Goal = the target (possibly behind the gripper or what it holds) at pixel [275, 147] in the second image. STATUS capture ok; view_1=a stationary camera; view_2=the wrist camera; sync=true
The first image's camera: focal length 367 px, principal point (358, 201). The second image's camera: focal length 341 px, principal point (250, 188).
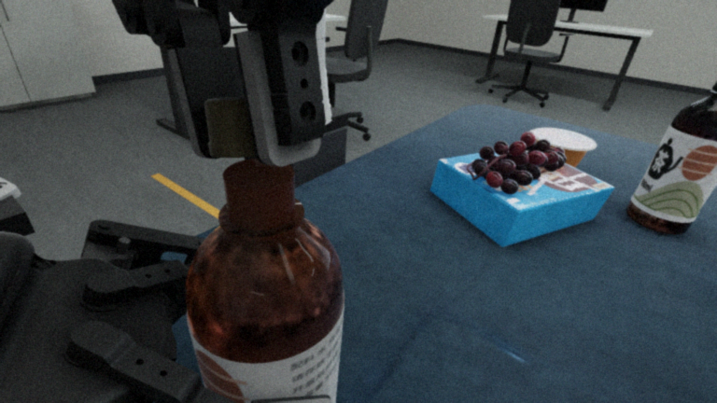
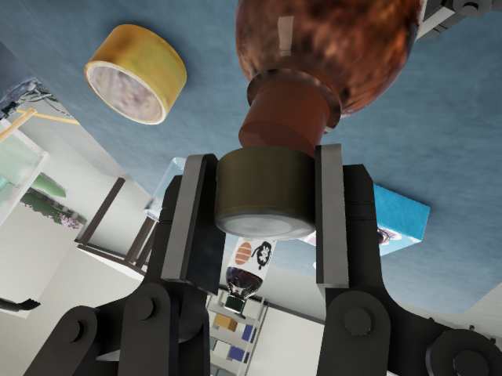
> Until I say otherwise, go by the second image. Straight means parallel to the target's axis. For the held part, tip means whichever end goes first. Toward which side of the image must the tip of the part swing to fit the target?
Right
